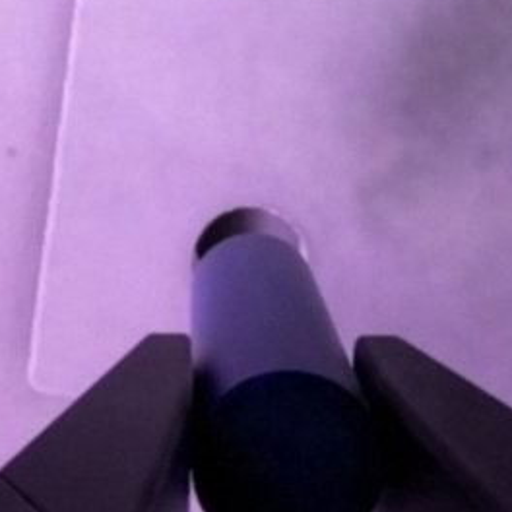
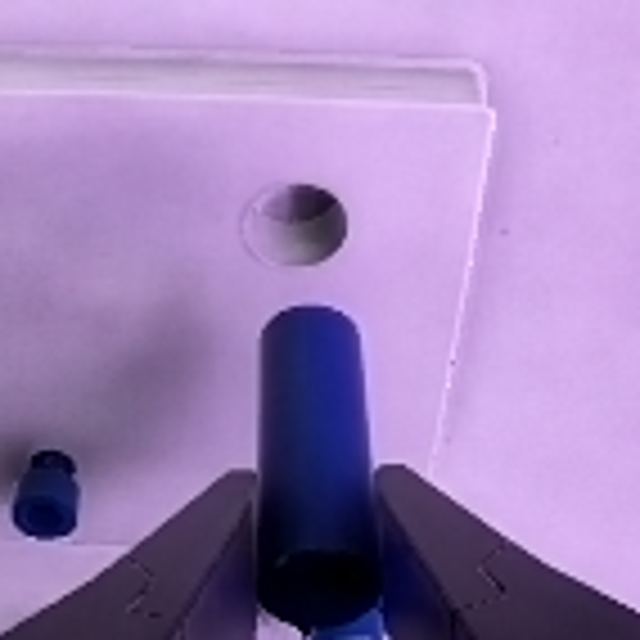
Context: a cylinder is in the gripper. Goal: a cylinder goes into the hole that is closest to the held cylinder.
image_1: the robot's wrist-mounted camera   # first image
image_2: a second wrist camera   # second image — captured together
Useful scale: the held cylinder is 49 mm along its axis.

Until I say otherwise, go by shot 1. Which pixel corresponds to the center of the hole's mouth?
[249, 263]

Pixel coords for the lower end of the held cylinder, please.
[252, 294]

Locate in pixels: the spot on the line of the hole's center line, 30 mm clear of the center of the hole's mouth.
[257, 325]

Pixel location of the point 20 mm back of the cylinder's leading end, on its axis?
[263, 346]

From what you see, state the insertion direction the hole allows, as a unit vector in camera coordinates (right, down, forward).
[0.02, -0.06, 1.00]

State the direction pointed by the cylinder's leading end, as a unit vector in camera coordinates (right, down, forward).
[0.00, -0.06, 1.00]

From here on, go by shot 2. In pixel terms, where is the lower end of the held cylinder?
[309, 342]

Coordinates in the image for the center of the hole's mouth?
[297, 227]

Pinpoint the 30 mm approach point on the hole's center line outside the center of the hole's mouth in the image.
[306, 340]

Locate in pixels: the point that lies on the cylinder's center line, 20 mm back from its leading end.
[313, 433]

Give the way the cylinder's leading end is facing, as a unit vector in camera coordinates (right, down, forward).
[0.03, -0.55, 0.83]

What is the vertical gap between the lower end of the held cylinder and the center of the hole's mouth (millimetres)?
27.1

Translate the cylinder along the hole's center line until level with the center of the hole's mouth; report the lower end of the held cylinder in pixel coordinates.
[301, 241]

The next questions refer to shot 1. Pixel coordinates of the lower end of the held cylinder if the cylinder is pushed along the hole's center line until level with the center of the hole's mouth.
[246, 243]

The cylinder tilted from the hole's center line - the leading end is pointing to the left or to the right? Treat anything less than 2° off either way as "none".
none

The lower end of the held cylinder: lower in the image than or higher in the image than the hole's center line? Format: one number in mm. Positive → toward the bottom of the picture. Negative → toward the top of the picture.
-3.0

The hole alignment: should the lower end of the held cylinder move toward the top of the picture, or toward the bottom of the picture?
down
